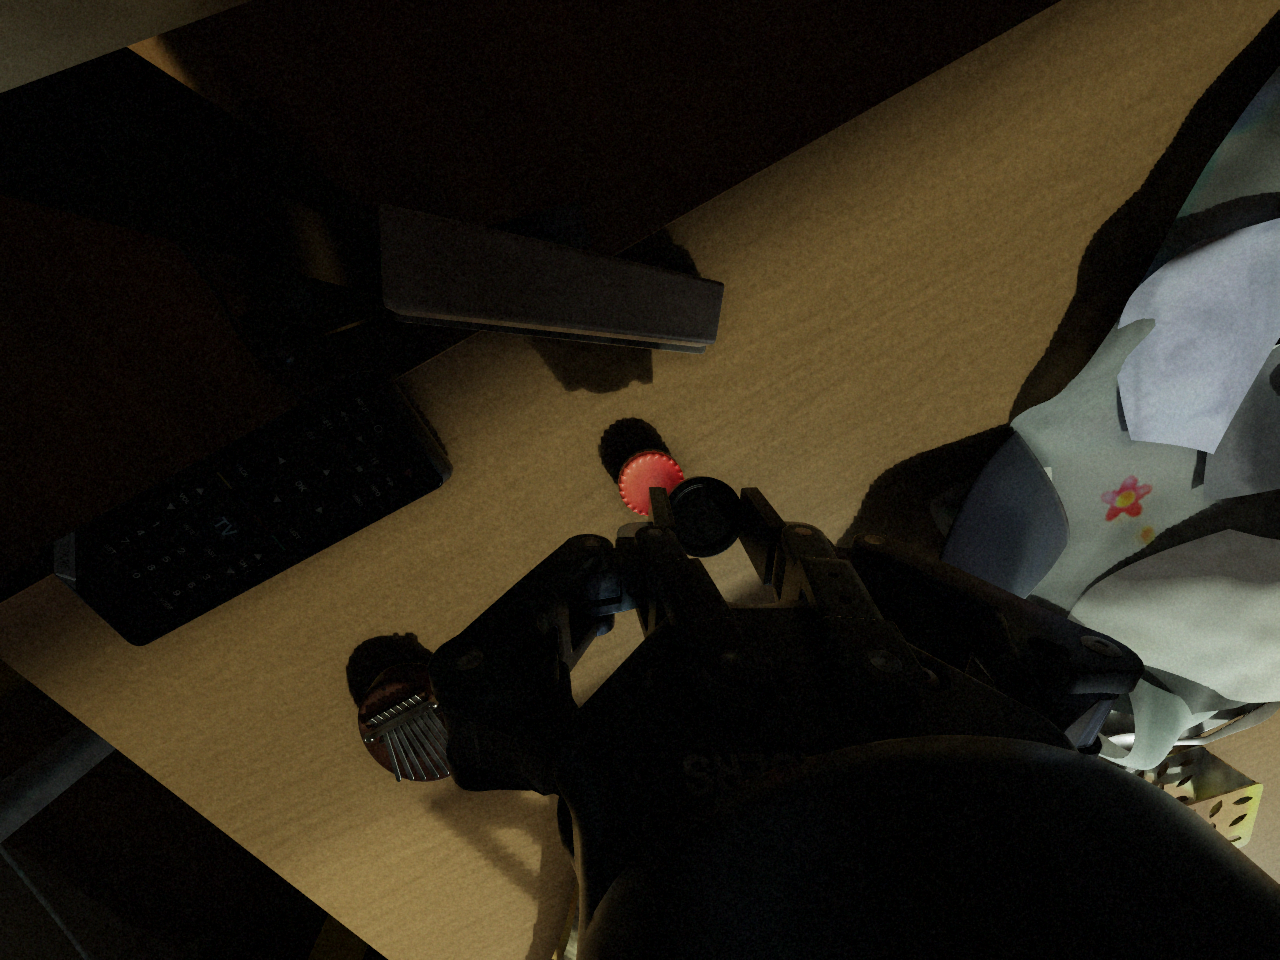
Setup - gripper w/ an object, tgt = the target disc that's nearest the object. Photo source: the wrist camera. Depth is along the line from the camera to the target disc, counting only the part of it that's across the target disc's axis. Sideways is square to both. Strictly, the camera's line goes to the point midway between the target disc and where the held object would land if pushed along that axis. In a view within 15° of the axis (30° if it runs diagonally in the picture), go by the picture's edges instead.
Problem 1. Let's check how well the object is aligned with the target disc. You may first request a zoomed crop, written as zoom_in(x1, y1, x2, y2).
zoom_in(560, 390, 770, 600)
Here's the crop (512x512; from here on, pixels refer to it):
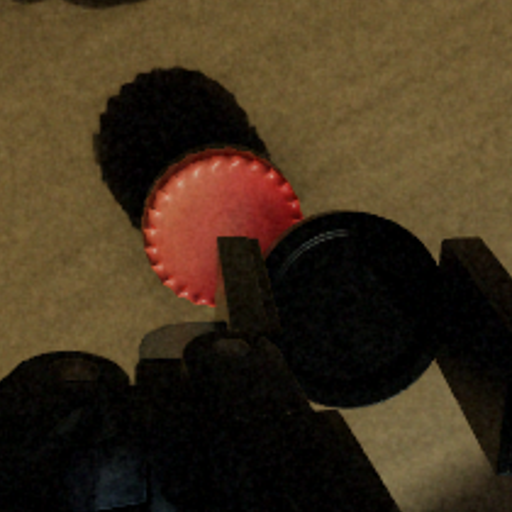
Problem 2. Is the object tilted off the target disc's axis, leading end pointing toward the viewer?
no
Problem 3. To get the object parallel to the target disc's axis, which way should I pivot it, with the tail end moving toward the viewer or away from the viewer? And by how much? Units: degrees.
away, 13 degrees
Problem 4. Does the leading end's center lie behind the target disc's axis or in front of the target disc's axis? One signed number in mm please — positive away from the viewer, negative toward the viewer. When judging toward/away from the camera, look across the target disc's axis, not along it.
9.4
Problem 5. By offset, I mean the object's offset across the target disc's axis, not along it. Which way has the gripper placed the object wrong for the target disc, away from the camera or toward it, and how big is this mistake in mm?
Away from the camera, 9.4 mm.
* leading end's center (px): (342, 305)
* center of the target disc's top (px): (224, 233)
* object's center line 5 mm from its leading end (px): (348, 309)
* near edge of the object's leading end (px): (296, 221)
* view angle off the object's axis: 13 degrees
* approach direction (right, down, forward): [-0.10, -0.29, 0.95]
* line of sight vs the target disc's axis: 19 degrees
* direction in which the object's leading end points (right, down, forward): [-0.04, -0.06, 1.00]
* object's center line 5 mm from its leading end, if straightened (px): (349, 316)
